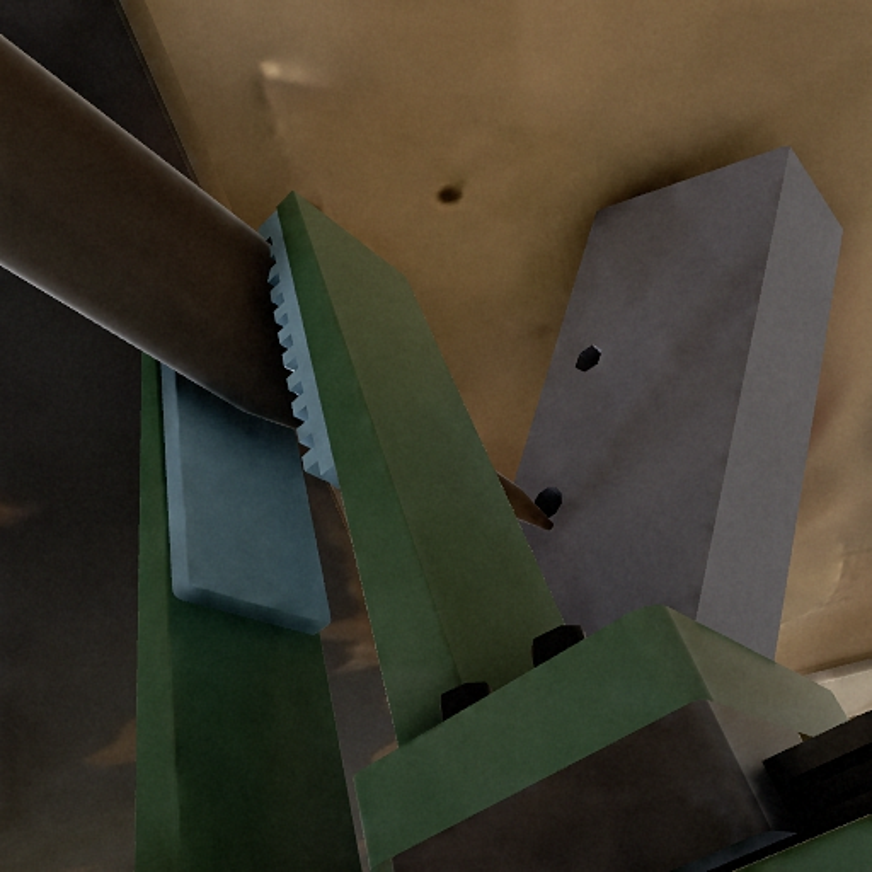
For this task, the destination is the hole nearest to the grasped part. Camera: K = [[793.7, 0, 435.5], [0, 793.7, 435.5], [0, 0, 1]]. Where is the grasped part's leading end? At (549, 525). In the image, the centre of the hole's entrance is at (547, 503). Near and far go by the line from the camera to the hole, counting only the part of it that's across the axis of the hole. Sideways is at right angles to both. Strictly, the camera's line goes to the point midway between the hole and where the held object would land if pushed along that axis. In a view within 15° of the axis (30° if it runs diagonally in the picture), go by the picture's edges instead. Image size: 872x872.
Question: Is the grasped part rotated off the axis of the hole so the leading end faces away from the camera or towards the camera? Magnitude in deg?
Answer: Away, 1°
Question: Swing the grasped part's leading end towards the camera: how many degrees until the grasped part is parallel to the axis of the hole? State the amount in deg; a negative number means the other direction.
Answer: 1
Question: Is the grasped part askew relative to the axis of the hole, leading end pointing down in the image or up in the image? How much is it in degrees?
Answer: 0°
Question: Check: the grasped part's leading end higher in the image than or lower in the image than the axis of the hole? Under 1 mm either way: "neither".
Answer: Lower
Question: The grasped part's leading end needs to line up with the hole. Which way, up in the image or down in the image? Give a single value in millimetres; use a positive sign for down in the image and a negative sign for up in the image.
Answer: -3
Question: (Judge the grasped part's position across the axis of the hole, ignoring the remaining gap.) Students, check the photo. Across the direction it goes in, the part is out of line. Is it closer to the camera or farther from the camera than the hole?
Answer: Closer
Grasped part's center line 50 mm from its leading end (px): (363, 400)
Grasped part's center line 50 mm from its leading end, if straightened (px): (361, 399)
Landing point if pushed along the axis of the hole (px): (553, 528)
